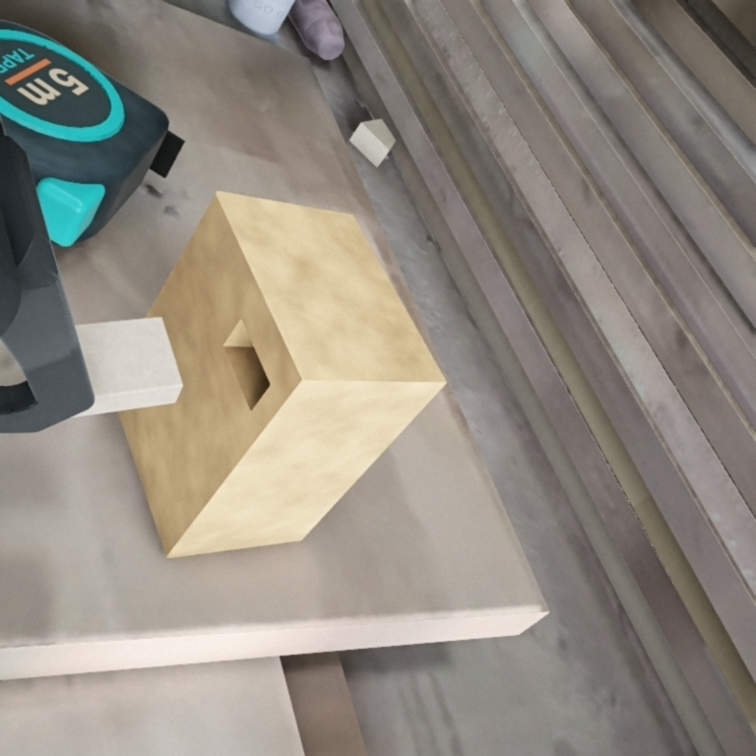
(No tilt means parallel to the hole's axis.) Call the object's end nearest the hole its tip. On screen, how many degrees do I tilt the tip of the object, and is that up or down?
8°, down
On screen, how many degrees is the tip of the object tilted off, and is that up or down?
8°, up
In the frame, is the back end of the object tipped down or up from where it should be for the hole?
down
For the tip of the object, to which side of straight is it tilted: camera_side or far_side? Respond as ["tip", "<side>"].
["tip", "camera_side"]
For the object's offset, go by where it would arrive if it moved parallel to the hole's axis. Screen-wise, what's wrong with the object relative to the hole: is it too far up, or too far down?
It's too far up on the screen.
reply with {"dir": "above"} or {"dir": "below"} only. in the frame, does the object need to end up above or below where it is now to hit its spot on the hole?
{"dir": "below"}
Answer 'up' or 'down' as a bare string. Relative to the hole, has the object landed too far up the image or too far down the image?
up
